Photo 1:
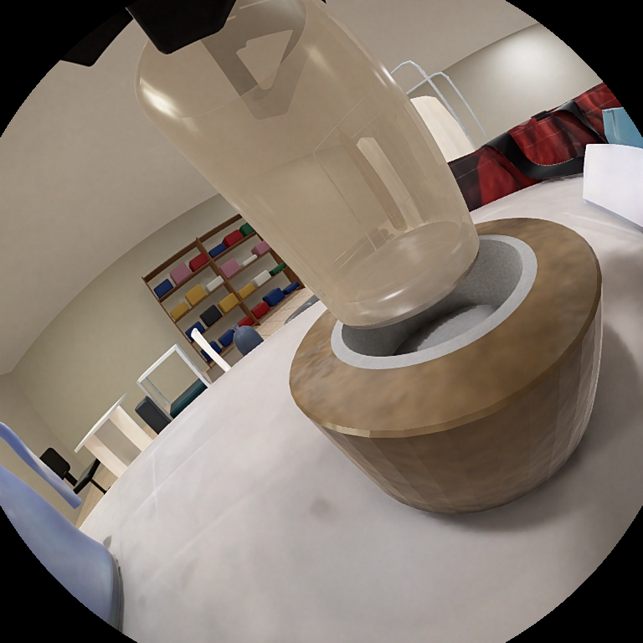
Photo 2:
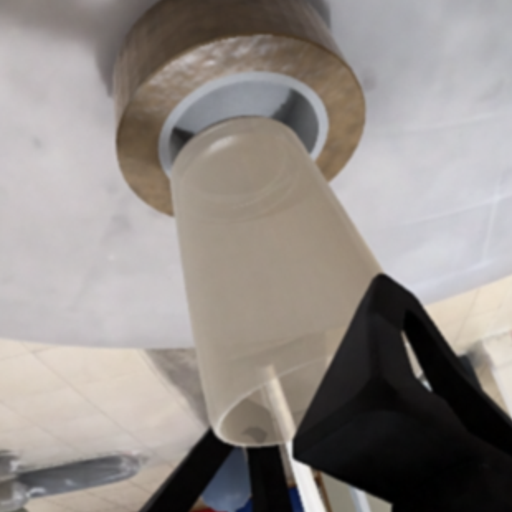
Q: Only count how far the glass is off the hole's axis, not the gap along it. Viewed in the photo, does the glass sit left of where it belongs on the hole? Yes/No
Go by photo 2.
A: Yes

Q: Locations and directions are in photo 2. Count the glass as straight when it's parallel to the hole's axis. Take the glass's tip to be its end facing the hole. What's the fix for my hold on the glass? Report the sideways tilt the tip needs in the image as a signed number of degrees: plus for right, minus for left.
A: 4°

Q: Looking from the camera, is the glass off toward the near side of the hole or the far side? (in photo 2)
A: Far side

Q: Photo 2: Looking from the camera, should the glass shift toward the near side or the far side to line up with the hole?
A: Near side
